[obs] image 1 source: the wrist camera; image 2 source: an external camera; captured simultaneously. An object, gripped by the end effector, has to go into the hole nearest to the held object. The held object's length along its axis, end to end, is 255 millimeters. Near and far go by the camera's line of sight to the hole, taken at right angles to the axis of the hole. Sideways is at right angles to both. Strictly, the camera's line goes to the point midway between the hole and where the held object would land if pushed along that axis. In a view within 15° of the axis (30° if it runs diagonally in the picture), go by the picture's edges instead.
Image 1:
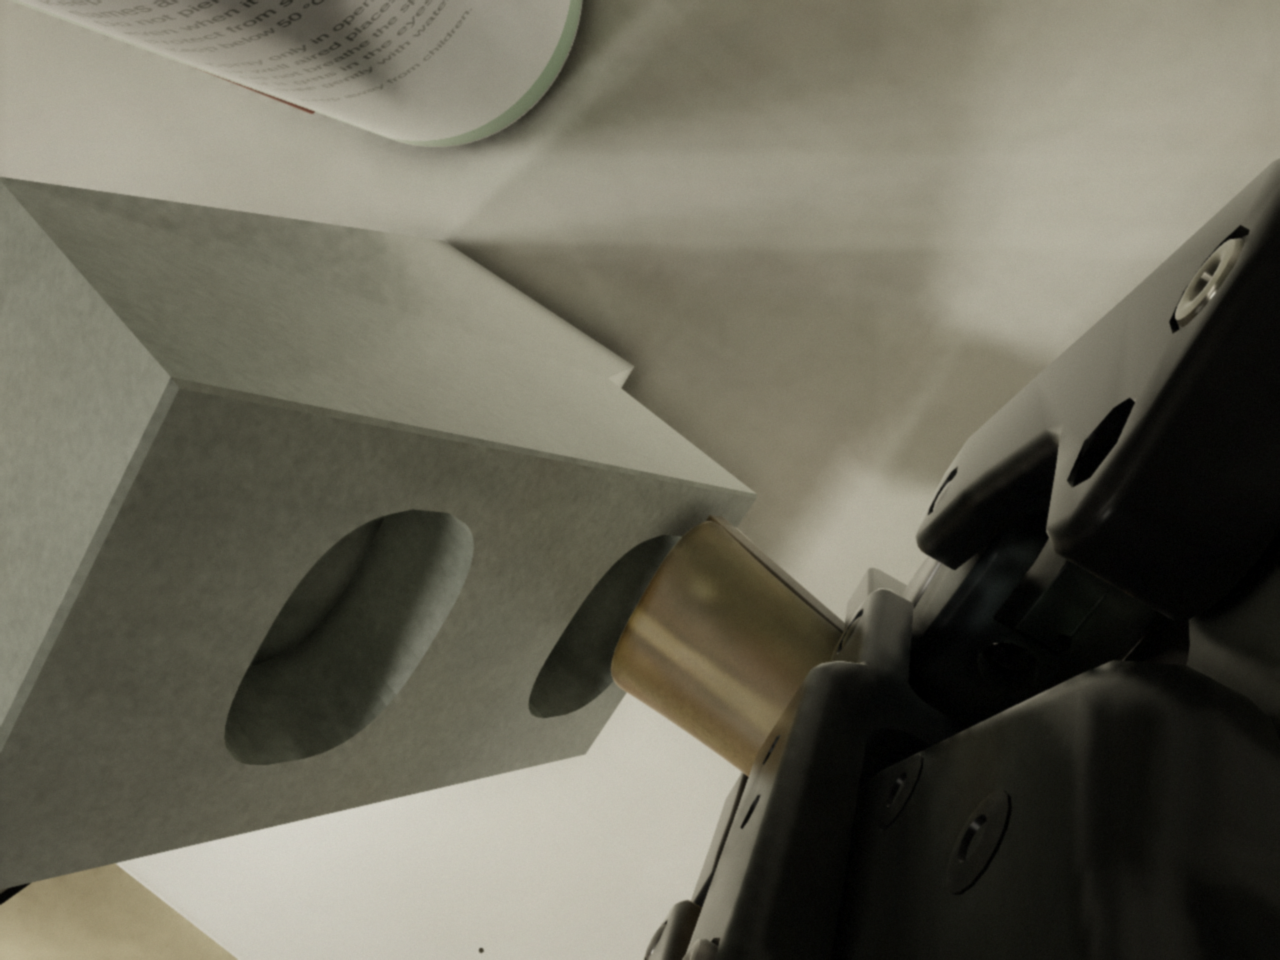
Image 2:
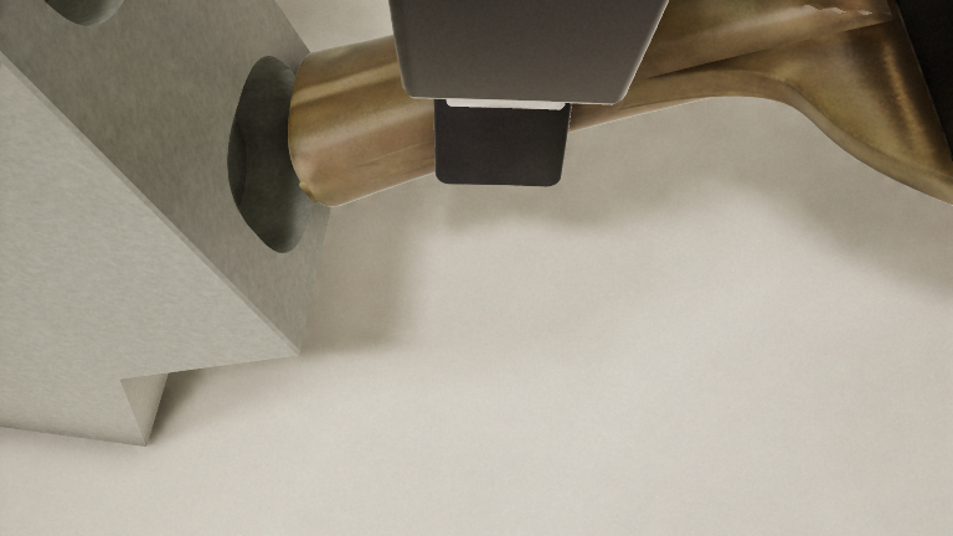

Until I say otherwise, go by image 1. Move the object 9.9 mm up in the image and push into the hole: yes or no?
No. That move goes the wrong way. Swing the object's back end 4° down in the image, pivoting on its leading end. Shift the object 9.9 mm down in the image. Then slide it straight in.
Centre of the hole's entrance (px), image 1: [612, 628]
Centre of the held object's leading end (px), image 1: [667, 598]
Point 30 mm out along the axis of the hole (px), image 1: [742, 753]
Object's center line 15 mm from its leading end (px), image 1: [735, 651]
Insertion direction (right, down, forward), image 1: [-0.67, -0.56, 0.49]
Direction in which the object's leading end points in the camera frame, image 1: [-0.70, -0.50, 0.50]
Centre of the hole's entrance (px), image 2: [278, 152]
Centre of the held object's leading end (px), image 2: [314, 130]
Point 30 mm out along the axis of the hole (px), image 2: [427, 120]
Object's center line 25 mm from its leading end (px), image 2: [434, 97]
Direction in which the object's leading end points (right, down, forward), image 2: [-0.93, 0.20, 0.30]
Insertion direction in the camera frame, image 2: [-0.93, 0.15, 0.34]
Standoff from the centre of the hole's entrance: 3.2 mm
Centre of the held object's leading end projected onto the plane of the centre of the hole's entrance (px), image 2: [299, 133]
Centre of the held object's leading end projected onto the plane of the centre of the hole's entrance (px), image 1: [654, 586]

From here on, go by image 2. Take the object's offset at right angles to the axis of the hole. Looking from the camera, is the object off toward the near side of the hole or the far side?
Far side

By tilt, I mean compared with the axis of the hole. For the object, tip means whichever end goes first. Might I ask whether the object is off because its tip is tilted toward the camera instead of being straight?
Yes

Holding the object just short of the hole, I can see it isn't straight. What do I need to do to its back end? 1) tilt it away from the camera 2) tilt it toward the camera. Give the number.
2
